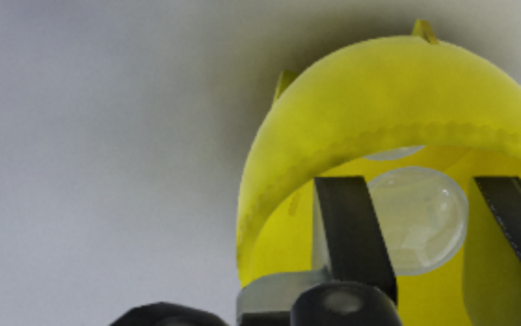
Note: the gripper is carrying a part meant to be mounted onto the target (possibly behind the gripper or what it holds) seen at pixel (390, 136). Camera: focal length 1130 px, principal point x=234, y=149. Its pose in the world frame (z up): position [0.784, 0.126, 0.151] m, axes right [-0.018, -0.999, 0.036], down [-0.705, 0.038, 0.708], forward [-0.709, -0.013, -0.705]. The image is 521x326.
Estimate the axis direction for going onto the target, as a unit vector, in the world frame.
[0.00, 0.00, -1.00]

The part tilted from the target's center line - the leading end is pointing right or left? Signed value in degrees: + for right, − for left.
-2

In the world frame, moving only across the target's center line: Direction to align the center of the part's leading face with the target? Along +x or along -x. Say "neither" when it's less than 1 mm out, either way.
-x

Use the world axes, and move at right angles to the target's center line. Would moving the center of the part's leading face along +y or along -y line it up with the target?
-y

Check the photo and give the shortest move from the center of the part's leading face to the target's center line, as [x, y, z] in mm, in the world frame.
[-8.8, -1.9, 0.0]

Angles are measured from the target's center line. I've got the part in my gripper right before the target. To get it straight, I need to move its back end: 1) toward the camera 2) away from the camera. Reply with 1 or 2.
2

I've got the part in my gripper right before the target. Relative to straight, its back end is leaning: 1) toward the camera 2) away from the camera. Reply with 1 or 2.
1

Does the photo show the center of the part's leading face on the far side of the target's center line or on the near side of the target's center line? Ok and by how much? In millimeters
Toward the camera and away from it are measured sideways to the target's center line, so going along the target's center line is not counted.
near side, 9.0 mm

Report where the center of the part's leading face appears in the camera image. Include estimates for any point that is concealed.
x=405, y=211

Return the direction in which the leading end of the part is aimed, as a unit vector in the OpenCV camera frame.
[-0.03, -0.61, 0.79]

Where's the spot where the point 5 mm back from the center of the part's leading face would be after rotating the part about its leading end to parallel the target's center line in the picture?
x=410, y=236

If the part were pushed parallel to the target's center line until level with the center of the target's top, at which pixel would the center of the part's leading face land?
x=383, y=99
